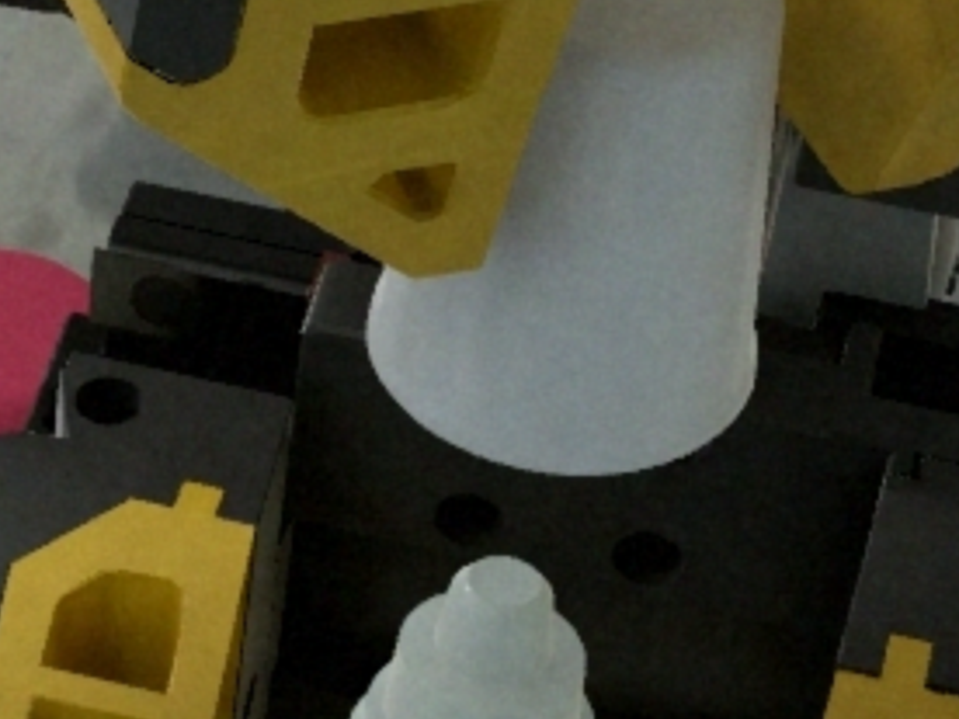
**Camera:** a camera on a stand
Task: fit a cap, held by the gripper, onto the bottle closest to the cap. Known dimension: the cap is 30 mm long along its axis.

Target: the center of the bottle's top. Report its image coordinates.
(504, 580)

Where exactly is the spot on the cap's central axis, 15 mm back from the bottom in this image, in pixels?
(587, 165)

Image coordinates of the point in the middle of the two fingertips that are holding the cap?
(613, 169)

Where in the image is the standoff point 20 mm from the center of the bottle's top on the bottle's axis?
(539, 350)

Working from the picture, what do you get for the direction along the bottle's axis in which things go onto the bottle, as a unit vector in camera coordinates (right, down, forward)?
[-0.03, 0.74, 0.67]

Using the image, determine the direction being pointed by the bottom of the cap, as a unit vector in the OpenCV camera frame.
[-0.03, 0.74, 0.67]

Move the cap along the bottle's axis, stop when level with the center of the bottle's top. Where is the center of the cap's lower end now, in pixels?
(518, 608)

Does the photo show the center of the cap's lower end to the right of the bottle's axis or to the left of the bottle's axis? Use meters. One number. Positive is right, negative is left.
0.0013

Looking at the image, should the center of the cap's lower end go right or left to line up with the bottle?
left

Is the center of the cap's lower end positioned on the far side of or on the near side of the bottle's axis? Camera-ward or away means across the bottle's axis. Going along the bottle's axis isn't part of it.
near side

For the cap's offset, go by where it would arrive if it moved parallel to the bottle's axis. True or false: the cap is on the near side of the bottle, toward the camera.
True
